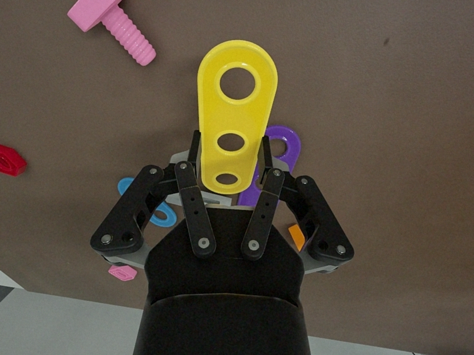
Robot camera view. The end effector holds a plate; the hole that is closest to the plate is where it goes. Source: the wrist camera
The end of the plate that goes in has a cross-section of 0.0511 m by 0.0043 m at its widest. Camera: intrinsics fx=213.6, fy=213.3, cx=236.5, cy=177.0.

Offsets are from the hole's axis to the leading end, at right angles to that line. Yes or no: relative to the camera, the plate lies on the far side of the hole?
No
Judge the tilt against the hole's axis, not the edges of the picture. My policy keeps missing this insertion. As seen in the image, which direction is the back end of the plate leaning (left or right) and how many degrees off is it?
Right, 3 degrees
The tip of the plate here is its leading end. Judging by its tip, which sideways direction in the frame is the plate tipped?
Left
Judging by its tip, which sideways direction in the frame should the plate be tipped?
Right
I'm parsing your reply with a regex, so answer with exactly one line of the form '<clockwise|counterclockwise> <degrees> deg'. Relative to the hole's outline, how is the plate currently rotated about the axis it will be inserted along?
counterclockwise 12 deg
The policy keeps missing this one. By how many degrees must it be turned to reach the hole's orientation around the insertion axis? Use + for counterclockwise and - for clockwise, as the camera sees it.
-12°
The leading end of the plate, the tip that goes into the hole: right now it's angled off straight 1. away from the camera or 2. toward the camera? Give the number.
2
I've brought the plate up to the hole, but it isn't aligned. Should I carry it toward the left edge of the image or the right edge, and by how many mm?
The left edge, 31.2 mm
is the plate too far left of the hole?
no
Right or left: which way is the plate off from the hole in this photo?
It's off to the right.
